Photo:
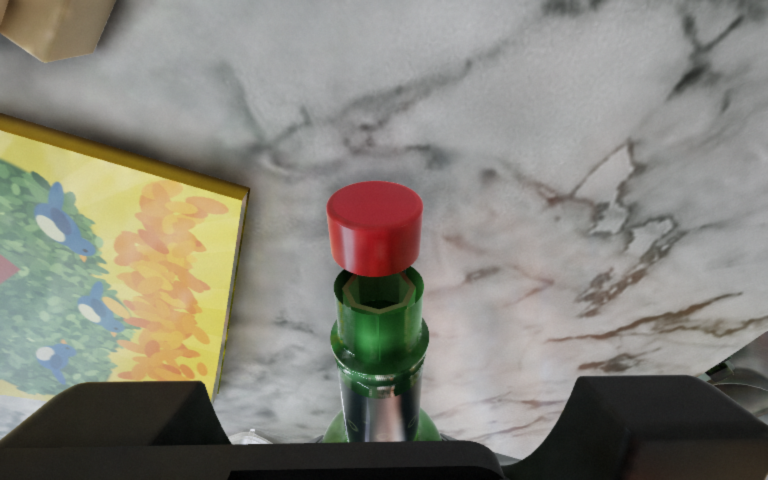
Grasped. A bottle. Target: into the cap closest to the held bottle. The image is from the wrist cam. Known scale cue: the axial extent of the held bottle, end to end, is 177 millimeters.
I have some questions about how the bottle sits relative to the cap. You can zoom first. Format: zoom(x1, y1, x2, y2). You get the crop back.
zoom(190, 180, 490, 480)
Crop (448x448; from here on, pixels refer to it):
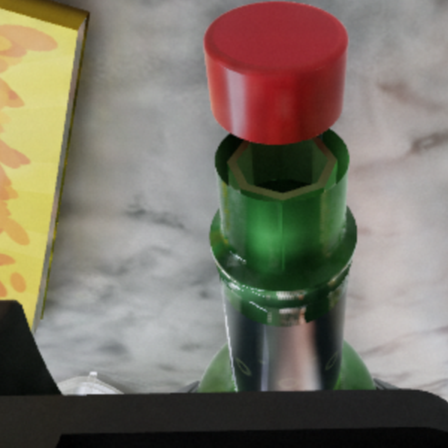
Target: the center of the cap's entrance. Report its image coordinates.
(277, 99)
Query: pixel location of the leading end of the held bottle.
(282, 154)
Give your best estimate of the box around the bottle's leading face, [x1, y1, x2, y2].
[215, 116, 349, 202]
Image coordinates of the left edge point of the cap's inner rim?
(213, 101)
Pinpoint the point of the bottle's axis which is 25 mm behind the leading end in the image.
(284, 256)
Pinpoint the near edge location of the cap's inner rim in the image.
(278, 143)
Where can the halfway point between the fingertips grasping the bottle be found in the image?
(282, 393)
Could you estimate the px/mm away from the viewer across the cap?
3.5
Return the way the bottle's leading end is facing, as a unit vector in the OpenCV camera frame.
[-0.01, -0.86, -0.52]
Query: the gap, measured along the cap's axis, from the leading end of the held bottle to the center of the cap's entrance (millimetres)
4.1
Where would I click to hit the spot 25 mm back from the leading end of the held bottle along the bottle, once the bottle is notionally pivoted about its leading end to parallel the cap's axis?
(283, 246)
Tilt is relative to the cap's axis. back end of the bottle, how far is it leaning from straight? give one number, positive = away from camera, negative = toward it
-6°
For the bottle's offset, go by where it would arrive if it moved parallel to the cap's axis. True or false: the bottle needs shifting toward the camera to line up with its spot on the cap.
False
